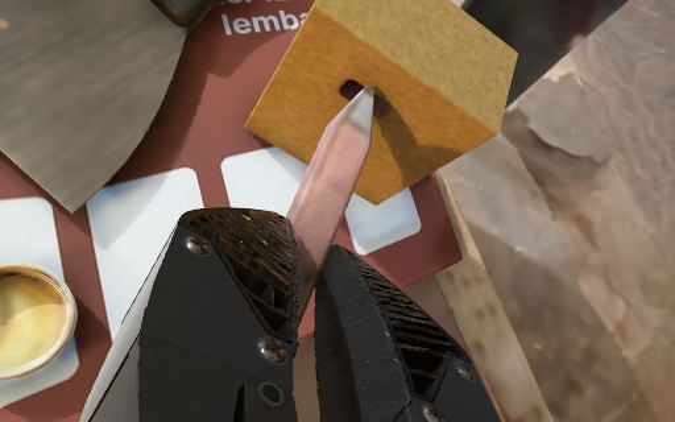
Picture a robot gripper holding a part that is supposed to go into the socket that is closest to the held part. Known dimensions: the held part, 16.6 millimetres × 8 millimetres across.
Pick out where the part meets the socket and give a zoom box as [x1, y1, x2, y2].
[250, 20, 490, 260]
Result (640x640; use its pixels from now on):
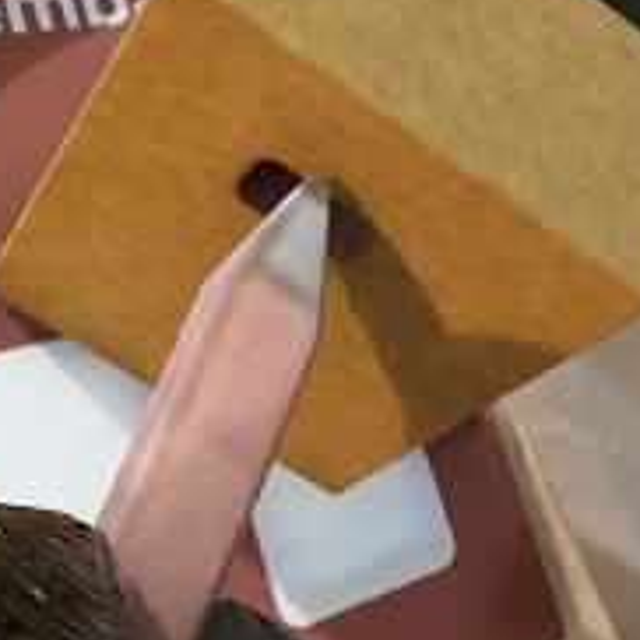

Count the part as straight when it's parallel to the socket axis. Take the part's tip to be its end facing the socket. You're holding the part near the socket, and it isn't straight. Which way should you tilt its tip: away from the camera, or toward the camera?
away

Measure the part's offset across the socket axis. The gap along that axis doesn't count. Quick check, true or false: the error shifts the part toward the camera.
True

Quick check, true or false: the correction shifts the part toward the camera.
False

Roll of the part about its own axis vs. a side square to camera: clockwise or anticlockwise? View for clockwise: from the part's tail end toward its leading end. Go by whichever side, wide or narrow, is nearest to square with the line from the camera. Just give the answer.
Clockwise

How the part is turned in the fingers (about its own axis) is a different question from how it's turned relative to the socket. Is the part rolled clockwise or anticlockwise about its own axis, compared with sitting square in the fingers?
Clockwise

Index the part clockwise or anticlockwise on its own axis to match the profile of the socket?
Anticlockwise

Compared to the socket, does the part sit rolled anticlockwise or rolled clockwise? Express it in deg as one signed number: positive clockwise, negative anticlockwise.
6

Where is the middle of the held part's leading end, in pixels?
[318, 182]

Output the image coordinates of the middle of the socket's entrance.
[303, 211]

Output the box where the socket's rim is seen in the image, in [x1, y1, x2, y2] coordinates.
[237, 159, 370, 258]

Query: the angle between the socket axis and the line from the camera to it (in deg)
50°

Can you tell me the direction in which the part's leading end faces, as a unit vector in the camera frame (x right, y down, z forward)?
[0.36, -0.87, 0.35]

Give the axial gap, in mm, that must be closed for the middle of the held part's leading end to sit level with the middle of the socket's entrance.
3.5 mm

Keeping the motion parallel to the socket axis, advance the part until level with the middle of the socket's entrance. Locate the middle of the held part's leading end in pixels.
[326, 163]

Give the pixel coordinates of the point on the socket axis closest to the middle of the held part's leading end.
[295, 228]

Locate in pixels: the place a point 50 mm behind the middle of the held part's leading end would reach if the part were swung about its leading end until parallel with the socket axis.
[185, 485]

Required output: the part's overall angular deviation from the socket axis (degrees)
6°

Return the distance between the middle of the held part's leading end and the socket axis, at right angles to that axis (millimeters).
10.7 mm
